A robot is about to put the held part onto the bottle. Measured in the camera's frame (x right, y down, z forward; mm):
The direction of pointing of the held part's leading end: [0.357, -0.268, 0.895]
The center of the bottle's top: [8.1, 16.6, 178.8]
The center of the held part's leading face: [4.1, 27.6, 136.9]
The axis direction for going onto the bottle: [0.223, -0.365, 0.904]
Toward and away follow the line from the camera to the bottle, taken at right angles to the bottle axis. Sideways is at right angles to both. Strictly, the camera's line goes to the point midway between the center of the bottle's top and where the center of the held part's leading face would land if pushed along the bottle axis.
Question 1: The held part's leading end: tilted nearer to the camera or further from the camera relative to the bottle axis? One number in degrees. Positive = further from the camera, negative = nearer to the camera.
+2
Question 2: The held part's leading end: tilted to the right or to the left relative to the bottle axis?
Right
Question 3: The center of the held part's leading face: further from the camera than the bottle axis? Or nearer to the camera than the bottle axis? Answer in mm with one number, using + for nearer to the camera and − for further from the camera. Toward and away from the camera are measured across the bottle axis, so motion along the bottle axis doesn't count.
+6.9
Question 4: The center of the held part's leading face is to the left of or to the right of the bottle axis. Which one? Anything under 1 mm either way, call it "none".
Right
